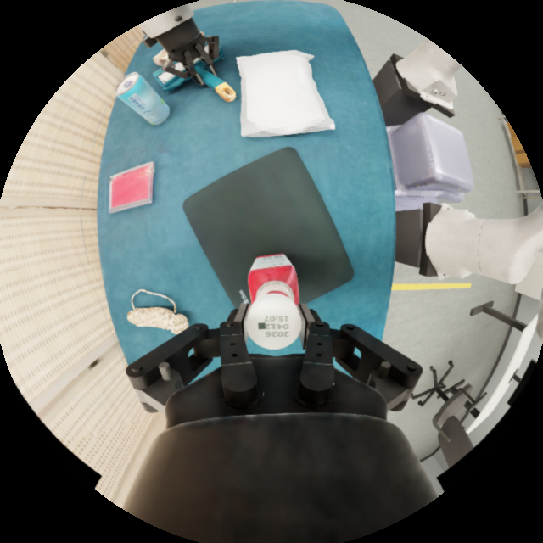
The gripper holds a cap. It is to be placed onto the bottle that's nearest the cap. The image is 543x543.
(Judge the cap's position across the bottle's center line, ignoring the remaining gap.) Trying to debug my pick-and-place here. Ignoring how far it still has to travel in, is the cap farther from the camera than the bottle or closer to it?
Closer

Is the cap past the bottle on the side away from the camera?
No

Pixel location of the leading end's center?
(273, 317)

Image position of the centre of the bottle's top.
(275, 305)

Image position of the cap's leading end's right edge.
(299, 316)

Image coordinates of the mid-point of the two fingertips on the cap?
(273, 317)

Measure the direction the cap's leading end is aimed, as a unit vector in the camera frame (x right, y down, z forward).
[-0.01, -0.11, 0.99]

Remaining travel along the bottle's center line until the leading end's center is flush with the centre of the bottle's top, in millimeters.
Unclear at this size: probably 20 to 40 mm. A closer look would settle it.

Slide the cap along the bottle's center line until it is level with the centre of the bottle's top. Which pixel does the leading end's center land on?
(272, 302)

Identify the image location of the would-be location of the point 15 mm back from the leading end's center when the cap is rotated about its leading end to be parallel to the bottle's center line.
(274, 326)
